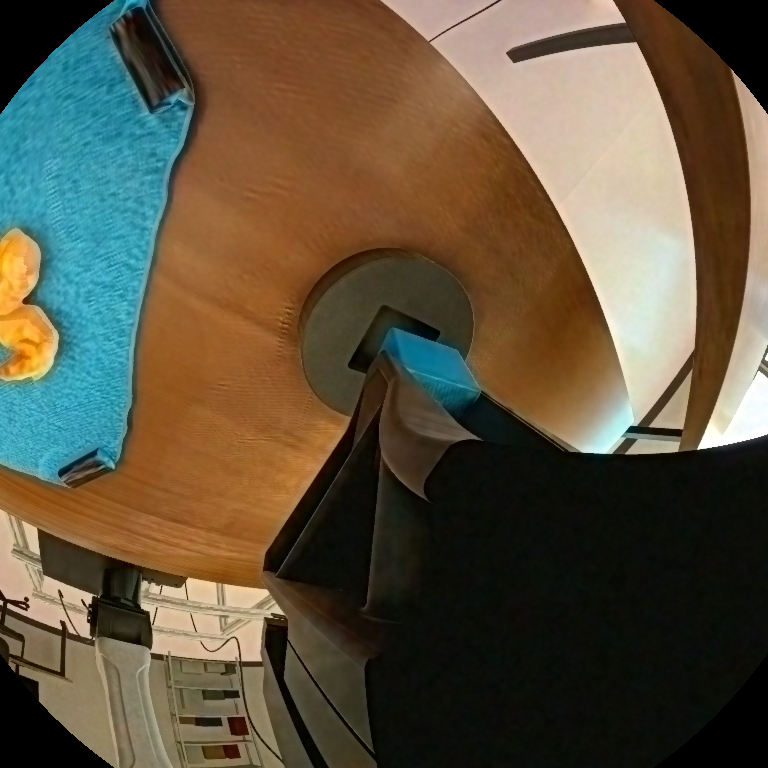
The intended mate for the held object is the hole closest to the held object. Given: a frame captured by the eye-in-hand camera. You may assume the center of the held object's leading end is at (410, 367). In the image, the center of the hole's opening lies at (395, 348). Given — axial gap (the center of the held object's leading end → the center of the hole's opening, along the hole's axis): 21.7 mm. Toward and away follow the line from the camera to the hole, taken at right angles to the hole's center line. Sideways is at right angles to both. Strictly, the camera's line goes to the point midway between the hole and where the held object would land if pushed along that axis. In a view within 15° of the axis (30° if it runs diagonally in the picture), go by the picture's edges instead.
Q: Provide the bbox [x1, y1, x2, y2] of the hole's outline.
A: [346, 303, 441, 386]

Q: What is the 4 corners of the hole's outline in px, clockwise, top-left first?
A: (382, 303), (441, 331), (405, 386), (346, 367)

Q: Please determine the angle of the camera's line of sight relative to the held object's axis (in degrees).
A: 33.3 degrees

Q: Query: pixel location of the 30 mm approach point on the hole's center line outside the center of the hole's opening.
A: (422, 385)

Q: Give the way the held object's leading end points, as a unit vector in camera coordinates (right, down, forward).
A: [-0.10, -0.57, 0.82]

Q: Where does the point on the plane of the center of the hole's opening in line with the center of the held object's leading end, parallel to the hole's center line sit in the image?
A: (392, 342)

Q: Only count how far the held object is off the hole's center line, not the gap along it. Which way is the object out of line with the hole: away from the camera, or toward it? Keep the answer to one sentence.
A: It is out of line toward the camera.

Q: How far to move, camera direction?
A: 3.8 mm away from the camera.

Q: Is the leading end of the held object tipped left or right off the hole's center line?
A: Right

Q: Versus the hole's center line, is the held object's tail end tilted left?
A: Yes

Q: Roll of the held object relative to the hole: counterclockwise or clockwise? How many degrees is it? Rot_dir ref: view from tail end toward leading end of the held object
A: Counterclockwise, 8.5 degrees

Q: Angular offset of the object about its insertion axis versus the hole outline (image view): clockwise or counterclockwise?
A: counterclockwise

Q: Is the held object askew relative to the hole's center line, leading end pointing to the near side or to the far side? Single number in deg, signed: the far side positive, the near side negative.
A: 8.4
